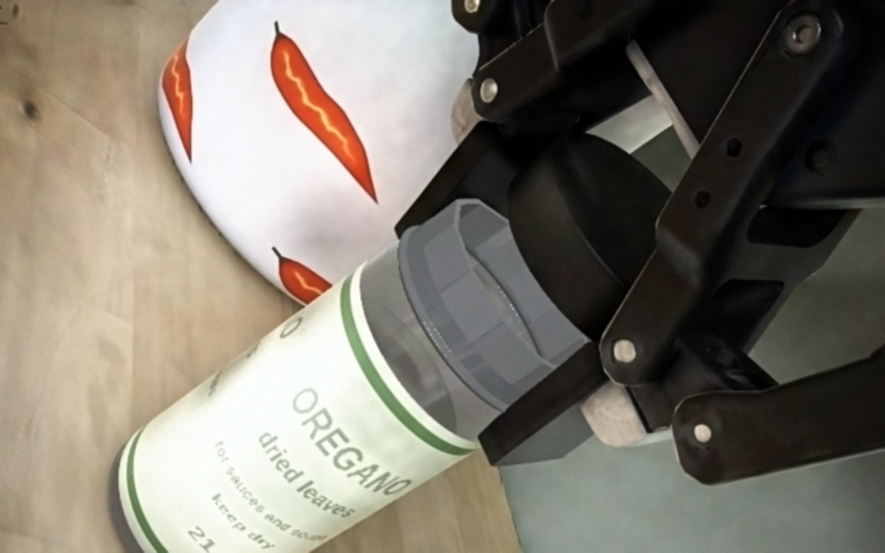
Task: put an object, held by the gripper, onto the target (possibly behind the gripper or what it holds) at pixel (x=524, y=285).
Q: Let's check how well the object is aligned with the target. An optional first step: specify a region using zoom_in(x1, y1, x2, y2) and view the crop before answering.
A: zoom_in(400, 150, 740, 490)
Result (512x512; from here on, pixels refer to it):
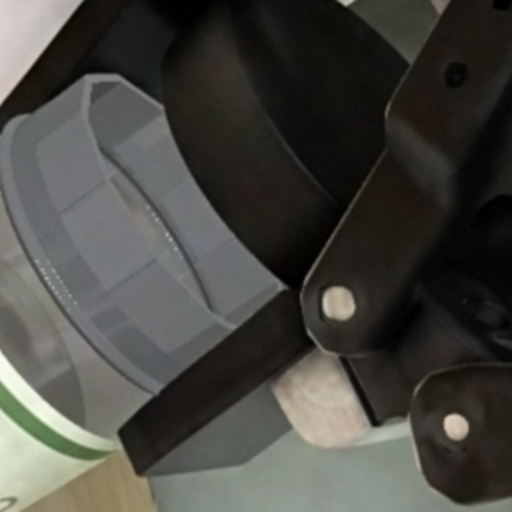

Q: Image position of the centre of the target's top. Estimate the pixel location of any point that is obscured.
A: (188, 205)

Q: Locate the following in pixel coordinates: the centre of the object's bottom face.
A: (296, 172)

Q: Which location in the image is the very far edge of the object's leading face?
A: (353, 128)

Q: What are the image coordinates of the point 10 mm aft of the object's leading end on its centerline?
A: (348, 130)

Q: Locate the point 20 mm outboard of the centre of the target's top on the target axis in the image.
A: (307, 121)

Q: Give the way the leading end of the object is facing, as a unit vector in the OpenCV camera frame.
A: [-0.62, 0.57, 0.54]

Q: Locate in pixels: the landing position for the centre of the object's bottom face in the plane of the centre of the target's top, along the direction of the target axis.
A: (226, 220)

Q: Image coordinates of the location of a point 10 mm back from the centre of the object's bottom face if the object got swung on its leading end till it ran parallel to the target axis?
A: (355, 132)

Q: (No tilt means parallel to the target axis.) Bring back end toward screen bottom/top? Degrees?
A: Toward screen bottom, 5°

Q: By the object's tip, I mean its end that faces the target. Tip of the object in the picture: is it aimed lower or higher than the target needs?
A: lower

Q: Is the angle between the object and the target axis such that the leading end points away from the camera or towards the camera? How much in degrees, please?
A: 12° away

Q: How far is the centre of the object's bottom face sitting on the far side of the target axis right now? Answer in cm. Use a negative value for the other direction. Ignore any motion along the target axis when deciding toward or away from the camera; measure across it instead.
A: 1.02

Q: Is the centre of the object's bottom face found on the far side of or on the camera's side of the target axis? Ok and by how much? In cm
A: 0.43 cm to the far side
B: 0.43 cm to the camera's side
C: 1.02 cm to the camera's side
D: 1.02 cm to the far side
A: D
